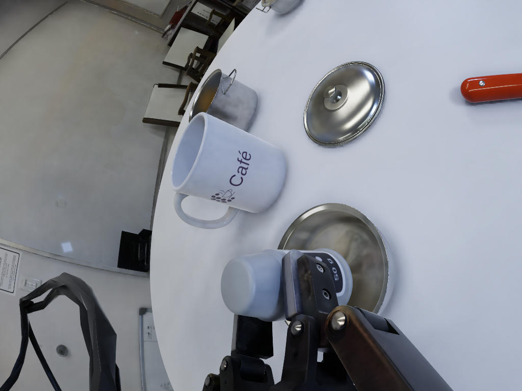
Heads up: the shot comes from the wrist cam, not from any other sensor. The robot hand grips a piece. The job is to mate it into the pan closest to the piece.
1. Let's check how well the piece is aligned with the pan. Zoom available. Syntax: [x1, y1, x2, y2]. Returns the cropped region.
[190, 121, 460, 391]
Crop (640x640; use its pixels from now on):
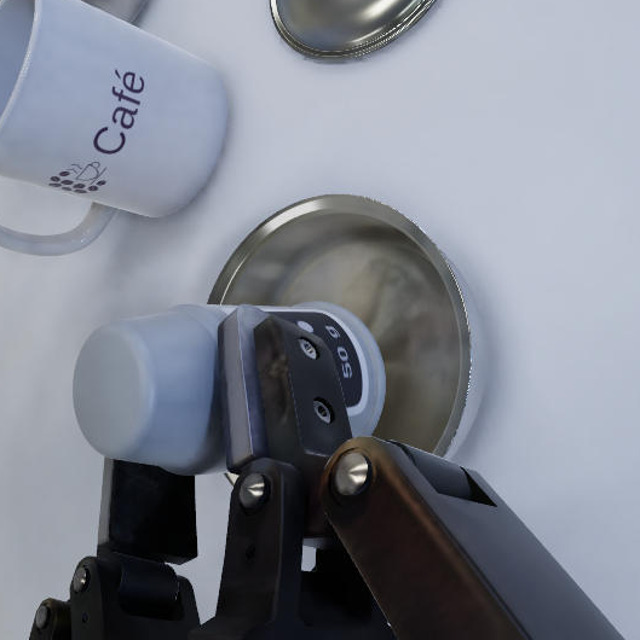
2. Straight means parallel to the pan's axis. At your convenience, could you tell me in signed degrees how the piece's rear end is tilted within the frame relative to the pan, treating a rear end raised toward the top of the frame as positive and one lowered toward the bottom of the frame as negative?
-2.2°
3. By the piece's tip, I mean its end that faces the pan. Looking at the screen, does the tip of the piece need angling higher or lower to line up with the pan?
Lower
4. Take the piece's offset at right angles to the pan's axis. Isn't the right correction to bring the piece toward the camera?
No
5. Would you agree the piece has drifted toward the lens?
Yes
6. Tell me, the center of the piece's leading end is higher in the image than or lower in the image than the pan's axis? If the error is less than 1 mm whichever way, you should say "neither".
lower
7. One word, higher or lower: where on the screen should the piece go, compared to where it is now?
higher
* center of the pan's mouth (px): [310, 361]
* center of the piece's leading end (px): [317, 384]
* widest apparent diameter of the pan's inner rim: 327 px
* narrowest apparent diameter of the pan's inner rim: 265 px
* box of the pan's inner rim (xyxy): [198, 199, 466, 524]
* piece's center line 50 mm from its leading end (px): [180, 389]
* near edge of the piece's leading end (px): [388, 385]
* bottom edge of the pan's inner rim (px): [299, 523]
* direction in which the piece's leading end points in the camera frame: [0.77, 0.22, 0.60]
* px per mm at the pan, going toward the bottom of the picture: 3.4
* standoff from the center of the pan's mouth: 0.3 cm
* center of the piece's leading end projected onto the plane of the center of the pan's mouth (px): [322, 384]
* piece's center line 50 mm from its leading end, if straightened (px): [179, 381]
